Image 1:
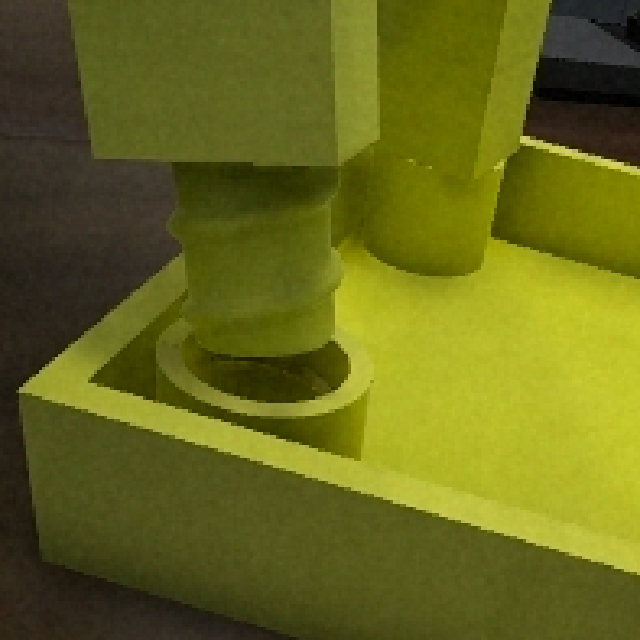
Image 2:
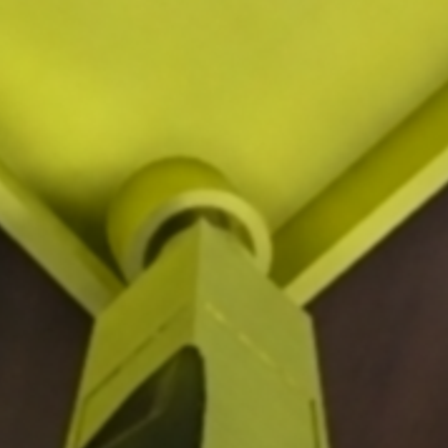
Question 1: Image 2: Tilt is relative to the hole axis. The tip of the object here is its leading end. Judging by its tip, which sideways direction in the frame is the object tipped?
Right

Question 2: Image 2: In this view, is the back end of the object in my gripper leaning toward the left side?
Yes

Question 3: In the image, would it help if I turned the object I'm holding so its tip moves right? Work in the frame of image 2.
No
